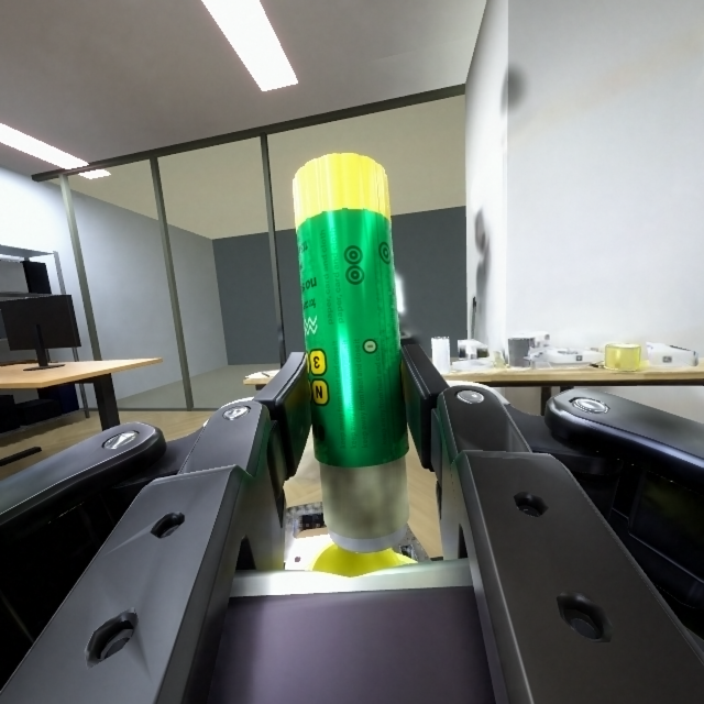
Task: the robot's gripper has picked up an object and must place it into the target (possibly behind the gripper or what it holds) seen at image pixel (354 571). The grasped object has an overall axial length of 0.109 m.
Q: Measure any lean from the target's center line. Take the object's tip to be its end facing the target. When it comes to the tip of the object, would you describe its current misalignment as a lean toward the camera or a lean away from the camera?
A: Toward
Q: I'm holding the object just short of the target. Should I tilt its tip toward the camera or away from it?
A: Away from the camera.
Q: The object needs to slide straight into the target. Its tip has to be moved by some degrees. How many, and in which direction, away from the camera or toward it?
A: 9 degrees, away from the camera.
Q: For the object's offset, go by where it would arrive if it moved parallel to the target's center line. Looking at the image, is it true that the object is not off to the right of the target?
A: No
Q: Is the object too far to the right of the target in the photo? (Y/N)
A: Y
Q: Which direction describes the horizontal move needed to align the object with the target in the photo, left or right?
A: Left
